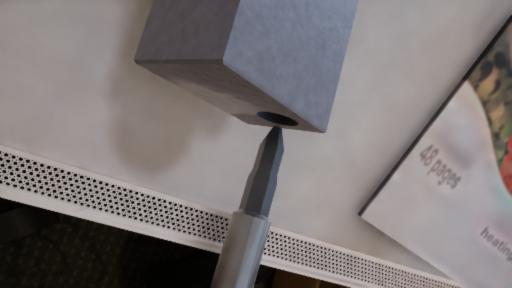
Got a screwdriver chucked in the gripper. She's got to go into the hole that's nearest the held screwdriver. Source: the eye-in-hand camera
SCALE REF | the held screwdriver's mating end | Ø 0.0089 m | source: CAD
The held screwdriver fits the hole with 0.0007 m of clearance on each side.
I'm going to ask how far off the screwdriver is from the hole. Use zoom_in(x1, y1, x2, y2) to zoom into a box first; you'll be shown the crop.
zoom_in(180, 50, 390, 260)
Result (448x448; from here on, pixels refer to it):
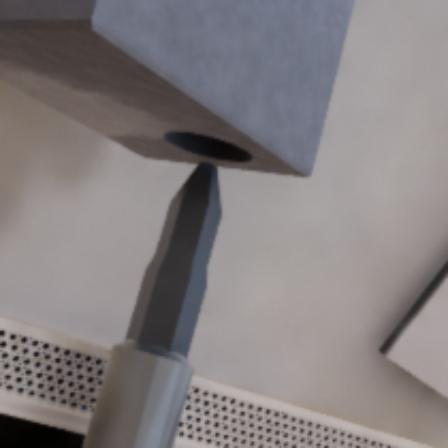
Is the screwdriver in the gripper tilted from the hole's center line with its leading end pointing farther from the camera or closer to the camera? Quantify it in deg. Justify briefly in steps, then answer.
If it were straight, the screwdriver would be seen about 79° from end-on
It's seen about 73° from end-on
Its tail end leans 79 - 73 = 6° closer to the camera, so its leading end points farther from the camera
So: farther, 6°
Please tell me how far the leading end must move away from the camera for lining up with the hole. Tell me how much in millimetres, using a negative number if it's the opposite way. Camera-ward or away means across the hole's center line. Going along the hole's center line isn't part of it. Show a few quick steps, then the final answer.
Leading end at (208, 165), hole at (207, 147)
Gap along the axis ≈ 2.4 mm
Pushed straight in, it lands at (213, 145)
Its miss has a component of 3.7 px closer to the camera
Scale that way ≈ 1.97 px/mm
Offset = 3.7 / 1.97 = 1.9 mm
So: 1.9
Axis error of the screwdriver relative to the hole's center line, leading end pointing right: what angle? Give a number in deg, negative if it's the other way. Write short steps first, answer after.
Leading end at (208, 165)
20 mm back along its center line: (157, 341)
If it were straight, that would be at (160, 343)
The difference has a component of 3.4 px left
At about 9.47 px/mm, that's 3.4 / 9.47 = 0.4 mm
Its tail end leans asin(0.4 / 20) = 1° that way, so its leading end points right
So: 1
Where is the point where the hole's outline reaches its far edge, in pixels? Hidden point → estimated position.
(205, 156)
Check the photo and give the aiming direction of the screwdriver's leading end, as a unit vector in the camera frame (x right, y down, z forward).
[0.28, -0.93, 0.23]
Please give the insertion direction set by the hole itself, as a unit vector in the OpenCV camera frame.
[0.26, -0.95, 0.15]
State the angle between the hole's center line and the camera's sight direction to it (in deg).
77°
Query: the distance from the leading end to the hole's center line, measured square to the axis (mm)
2.0 mm
